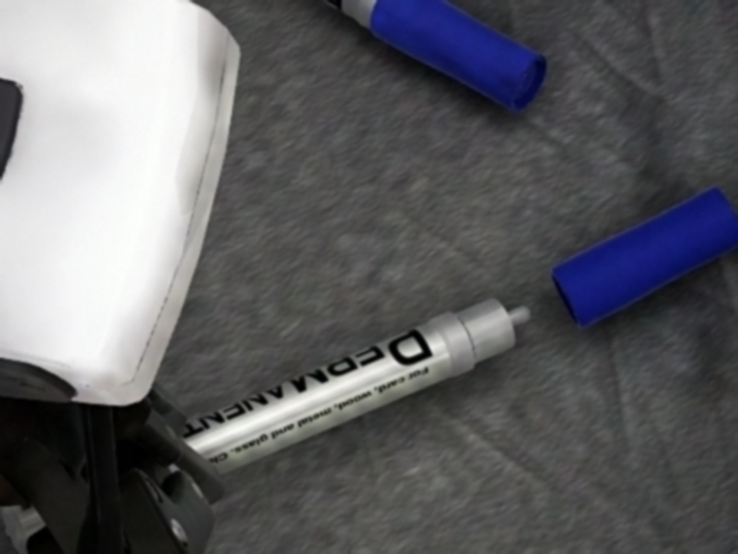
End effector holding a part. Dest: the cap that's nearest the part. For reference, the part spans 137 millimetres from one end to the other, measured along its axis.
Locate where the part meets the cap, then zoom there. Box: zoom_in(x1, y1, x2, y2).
zoom_in(390, 200, 640, 450)
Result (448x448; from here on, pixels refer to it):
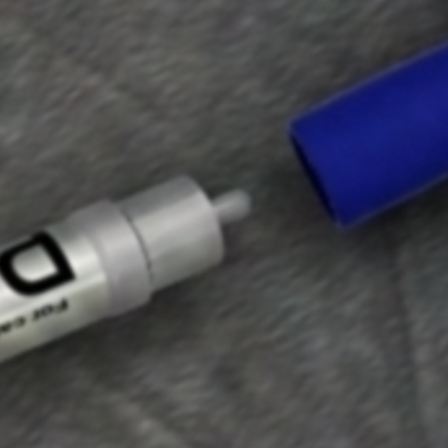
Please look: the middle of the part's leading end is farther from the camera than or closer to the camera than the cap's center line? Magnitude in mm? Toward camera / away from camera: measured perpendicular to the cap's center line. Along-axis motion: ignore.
Can't tell exactly from this view: probably between 10.0 mm closer and 7.0 mm farther. A closer look or another angle would help.
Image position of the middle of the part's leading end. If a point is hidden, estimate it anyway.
[249, 198]
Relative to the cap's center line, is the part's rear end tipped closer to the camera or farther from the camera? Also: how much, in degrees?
Closer, 16.1 degrees
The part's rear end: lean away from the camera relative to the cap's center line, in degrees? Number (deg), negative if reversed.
-16.1
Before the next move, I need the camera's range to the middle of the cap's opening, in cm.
66.0 cm
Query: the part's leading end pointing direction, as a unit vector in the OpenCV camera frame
[0.88, -0.36, 0.30]
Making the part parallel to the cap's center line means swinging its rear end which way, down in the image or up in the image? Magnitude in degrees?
Down, 4.0 degrees
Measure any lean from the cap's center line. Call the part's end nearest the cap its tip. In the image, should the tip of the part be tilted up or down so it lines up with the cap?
up
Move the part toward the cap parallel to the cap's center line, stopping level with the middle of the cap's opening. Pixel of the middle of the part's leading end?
[310, 167]
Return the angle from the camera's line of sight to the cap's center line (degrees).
85.1 degrees
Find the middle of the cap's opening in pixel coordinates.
[313, 176]
